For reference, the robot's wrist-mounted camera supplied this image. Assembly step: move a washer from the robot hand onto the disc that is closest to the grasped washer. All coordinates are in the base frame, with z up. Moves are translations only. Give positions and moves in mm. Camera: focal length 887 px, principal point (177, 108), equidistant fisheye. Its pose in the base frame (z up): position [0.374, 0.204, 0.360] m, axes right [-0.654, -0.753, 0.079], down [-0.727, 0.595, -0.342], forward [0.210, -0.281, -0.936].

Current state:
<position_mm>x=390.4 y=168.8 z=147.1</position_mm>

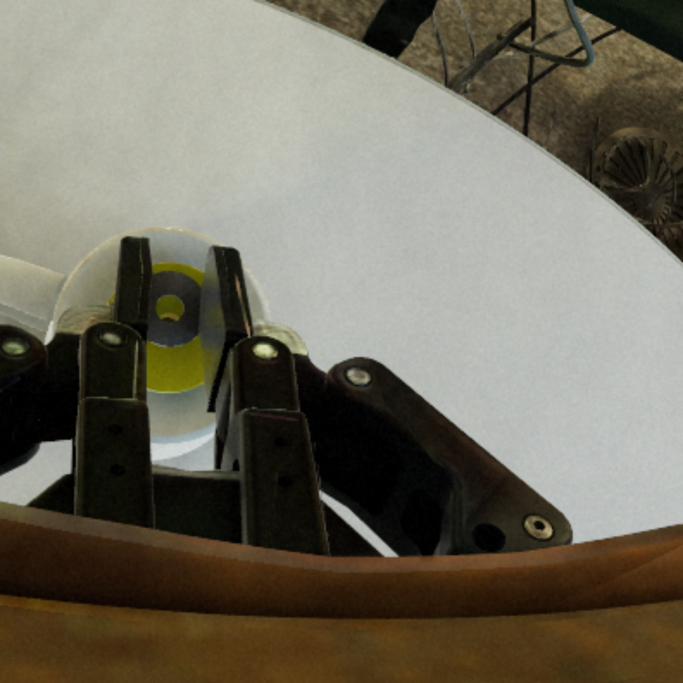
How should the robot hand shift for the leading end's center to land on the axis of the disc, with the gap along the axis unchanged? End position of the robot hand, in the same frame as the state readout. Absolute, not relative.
x=387.8 y=168.5 z=147.1
